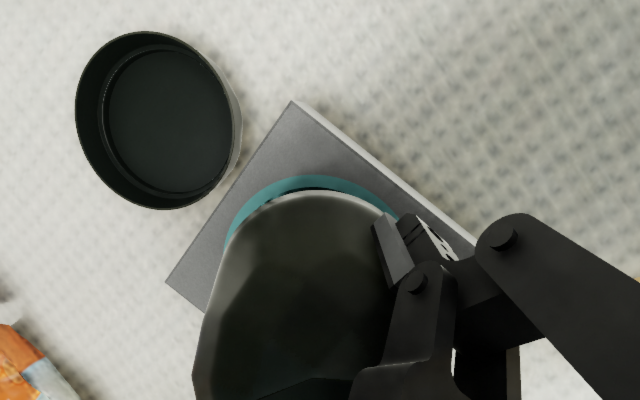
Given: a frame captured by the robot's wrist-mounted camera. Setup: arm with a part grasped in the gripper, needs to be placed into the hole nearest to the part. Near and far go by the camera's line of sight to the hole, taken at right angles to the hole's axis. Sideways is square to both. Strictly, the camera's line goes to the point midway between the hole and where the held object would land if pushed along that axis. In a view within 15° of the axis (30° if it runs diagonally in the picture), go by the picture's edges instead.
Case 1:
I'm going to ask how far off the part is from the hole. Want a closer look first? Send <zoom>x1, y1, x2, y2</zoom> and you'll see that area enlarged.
<zoom>110, 30, 480, 400</zoom>
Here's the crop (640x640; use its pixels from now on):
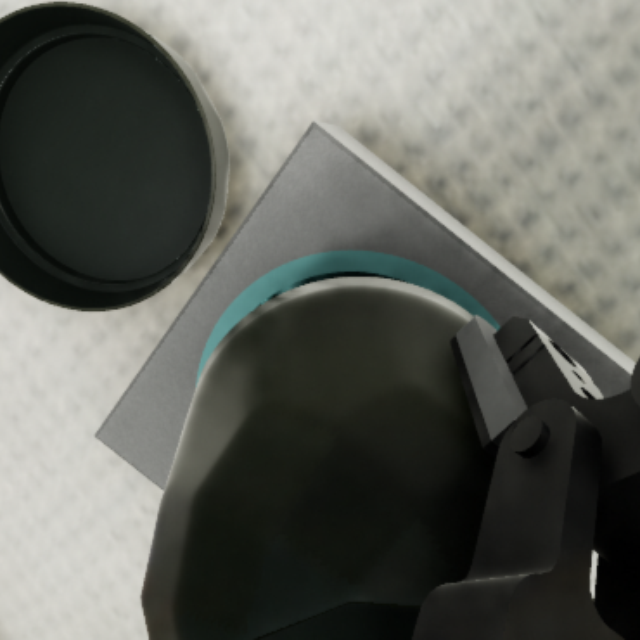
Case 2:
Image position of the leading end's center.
[358, 428]
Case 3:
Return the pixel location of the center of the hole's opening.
[357, 420]
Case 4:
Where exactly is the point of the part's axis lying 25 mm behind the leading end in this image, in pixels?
[362, 505]
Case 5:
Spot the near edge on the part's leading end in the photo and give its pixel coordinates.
[421, 286]
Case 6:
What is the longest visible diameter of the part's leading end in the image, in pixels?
327
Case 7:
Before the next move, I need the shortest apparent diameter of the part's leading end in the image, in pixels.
272
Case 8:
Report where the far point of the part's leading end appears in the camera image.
[306, 544]
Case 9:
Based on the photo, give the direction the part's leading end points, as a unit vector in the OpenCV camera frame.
[-0.04, -0.41, 0.91]
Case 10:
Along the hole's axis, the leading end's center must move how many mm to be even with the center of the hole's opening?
14 mm
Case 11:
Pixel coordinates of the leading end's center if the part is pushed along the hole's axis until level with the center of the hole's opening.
[367, 404]
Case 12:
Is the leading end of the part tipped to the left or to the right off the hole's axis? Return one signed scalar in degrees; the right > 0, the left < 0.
-15
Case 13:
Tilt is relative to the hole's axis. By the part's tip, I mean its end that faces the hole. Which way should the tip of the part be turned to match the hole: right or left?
Right
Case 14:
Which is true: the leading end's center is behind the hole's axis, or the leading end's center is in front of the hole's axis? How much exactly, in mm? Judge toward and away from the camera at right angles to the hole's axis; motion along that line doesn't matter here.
5 mm in front
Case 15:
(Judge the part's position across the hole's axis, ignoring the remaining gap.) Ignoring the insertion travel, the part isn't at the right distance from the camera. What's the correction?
Move it farther from the camera.
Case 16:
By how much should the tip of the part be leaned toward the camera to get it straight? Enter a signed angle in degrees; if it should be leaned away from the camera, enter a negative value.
-6°
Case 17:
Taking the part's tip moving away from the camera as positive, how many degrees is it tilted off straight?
-6°
